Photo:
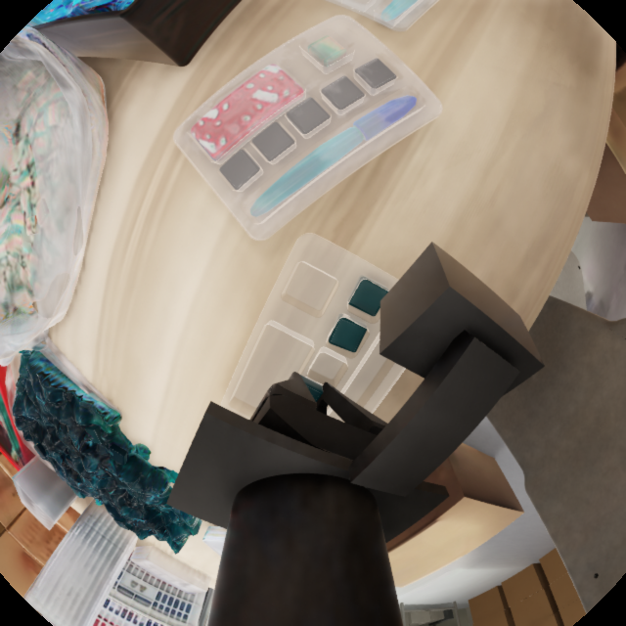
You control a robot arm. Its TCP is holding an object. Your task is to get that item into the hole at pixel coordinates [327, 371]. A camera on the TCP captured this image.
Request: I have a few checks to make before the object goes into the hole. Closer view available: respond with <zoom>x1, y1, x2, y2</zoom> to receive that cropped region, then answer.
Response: <zoom>250, 320, 380, 450</zoom>
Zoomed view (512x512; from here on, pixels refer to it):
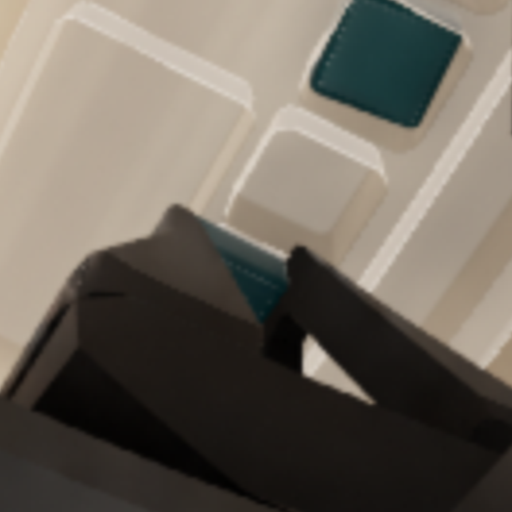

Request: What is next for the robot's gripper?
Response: Tilt the object's tail end 4° to the left, pivoting on its leading end. Turn it 3° anticlockwise, as seen from its tail end. Move the object 14.4 mm to the right and 14.7 mm toward the viewer. Then slide it straight in.

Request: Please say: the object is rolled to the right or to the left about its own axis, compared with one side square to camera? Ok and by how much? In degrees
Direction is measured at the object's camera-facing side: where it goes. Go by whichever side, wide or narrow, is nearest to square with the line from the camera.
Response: Right, 27°

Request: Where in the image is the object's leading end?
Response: (210, 274)

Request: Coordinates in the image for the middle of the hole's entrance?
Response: (304, 203)

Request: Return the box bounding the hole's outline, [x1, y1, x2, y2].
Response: [215, 121, 395, 280]

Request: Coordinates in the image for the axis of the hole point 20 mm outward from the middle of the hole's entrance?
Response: (300, 264)

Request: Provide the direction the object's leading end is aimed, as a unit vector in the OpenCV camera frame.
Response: [0.00, -0.29, 0.96]

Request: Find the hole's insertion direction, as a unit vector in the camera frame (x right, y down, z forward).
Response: [0.07, -0.28, 0.96]

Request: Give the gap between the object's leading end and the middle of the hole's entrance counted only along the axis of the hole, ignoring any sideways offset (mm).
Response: 3.6 mm

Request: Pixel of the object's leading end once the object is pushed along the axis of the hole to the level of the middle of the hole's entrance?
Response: (212, 264)
